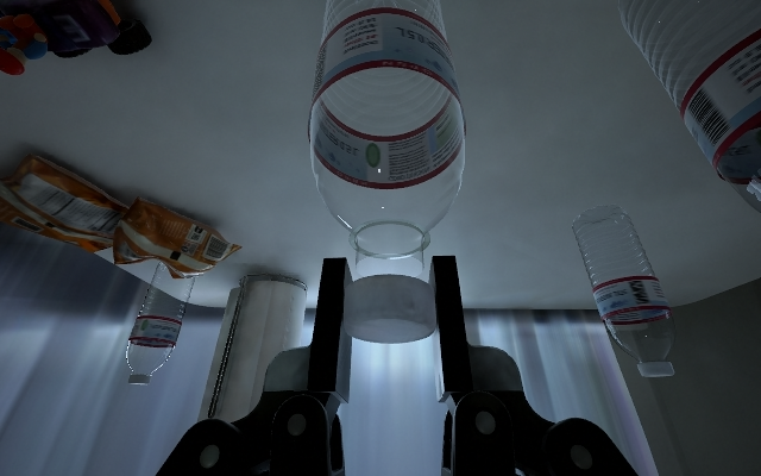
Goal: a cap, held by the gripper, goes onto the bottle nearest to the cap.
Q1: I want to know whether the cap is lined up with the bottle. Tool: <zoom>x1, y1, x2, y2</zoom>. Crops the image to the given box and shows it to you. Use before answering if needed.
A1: <zoom>290, 230, 420, 360</zoom>
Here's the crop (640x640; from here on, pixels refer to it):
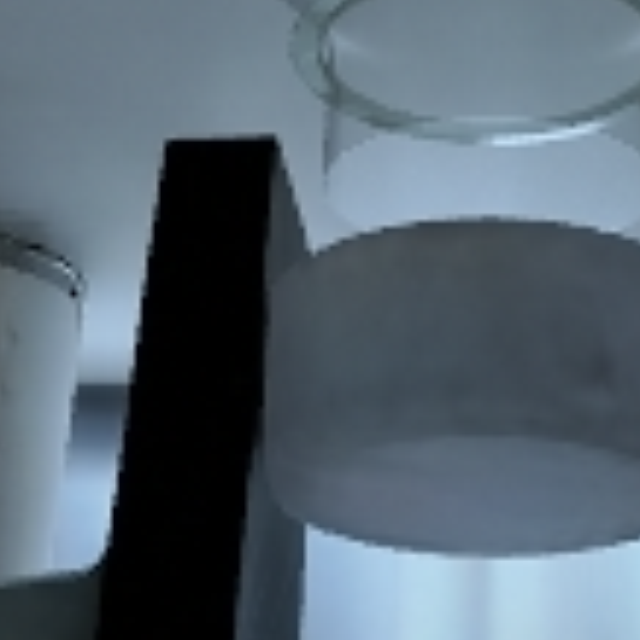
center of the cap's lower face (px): [489, 316]
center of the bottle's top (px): [490, 192]
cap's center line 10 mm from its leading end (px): [489, 473]
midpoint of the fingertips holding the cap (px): [486, 195]
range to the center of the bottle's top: 10.6 cm
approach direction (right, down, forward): [0.01, -0.87, 0.49]
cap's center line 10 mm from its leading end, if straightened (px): [489, 476]

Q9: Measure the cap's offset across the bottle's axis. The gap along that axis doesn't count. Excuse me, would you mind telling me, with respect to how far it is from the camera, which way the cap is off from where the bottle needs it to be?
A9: Too near the camera

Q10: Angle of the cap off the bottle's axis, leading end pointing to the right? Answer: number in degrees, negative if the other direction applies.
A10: 0

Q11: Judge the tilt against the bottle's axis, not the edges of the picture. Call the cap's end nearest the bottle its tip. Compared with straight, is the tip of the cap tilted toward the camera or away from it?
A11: The tip is tilted 4° away from the camera.
